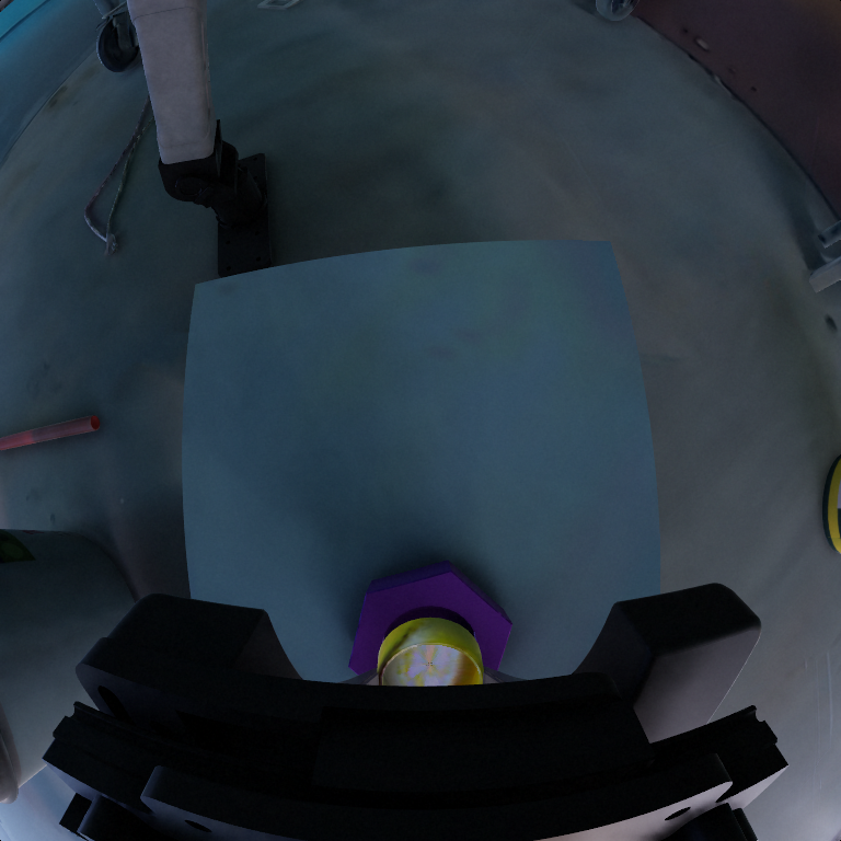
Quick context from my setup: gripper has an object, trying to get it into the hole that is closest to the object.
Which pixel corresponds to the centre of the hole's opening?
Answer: x=429, y=649
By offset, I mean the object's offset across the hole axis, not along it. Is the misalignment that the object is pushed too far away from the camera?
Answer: No
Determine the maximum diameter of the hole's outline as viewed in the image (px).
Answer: 95 px
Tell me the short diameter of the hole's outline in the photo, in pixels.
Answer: 82 px
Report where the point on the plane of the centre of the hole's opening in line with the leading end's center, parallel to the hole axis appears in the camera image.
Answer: x=428, y=642
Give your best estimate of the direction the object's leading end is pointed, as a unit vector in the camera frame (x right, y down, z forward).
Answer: [-0.01, 0.06, 1.00]
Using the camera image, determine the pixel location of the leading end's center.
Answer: x=429, y=660
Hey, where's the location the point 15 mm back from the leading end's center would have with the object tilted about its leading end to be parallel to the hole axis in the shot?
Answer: x=430, y=678
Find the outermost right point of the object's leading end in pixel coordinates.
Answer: x=480, y=657
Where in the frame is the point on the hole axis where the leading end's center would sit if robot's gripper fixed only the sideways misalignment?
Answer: x=430, y=667
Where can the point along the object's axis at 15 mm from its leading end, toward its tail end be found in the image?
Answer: x=430, y=681
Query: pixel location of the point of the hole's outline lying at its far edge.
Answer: x=431, y=688
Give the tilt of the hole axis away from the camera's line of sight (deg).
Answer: 24 degrees
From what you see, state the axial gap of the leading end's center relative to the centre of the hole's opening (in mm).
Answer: 19 mm
